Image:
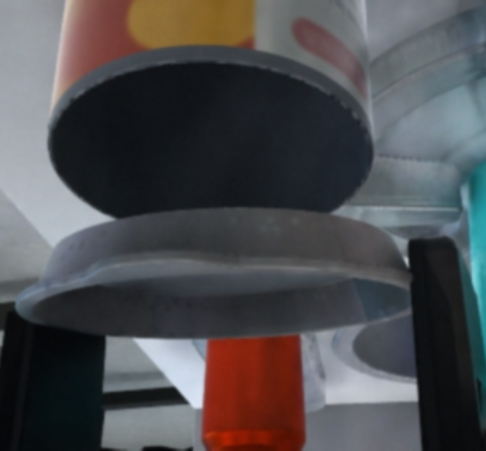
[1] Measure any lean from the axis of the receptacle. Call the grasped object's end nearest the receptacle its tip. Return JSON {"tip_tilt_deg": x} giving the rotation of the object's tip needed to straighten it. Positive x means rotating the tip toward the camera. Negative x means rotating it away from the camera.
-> {"tip_tilt_deg": -12}
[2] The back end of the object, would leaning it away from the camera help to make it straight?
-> No
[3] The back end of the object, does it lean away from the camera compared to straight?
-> Yes
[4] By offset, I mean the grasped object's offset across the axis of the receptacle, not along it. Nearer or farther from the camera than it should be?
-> nearer
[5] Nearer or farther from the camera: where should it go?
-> farther
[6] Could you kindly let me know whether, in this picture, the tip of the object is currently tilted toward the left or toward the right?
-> The tip is tilted toward the left.
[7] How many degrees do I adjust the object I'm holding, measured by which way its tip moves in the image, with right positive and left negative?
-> 3°
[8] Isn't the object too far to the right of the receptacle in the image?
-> Yes
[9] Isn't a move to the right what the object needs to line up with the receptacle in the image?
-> No
